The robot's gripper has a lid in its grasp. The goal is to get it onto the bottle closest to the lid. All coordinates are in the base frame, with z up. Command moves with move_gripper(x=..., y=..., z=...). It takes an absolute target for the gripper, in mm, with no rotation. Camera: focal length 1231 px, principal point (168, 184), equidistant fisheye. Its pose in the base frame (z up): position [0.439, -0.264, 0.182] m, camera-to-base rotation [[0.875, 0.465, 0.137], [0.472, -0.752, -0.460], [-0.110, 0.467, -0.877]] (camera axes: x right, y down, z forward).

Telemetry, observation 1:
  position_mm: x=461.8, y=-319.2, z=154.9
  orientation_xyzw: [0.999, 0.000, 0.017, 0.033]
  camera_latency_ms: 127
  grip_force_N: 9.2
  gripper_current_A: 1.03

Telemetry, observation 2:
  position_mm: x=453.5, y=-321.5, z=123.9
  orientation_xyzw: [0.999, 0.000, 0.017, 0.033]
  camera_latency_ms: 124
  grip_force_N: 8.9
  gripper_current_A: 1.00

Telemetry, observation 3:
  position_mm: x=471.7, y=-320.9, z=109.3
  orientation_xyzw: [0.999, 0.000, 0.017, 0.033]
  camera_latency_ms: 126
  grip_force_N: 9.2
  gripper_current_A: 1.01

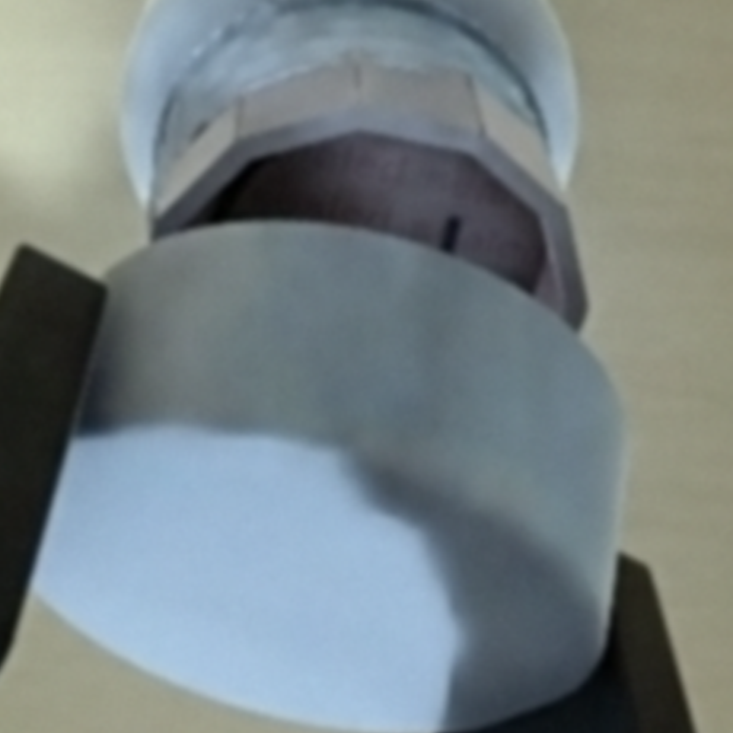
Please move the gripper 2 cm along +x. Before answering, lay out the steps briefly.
Now at x=471.7, y=-320.9, z=109.3
Move by x=20.0, y=0.0, z=0.0
x: 471.7 + 20.0 = 491.7
y: -320.9 + 0.0 = -320.9
z: 109.3 + 0.0 = 109.3
Answer: move_gripper(x=491.7, y=-320.9, z=109.3)
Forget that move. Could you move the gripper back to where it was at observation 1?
move_gripper(x=461.8, y=-319.2, z=154.9)
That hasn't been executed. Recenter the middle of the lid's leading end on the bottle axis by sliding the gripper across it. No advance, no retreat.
move_gripper(x=472.2, y=-317.9, z=109.3)
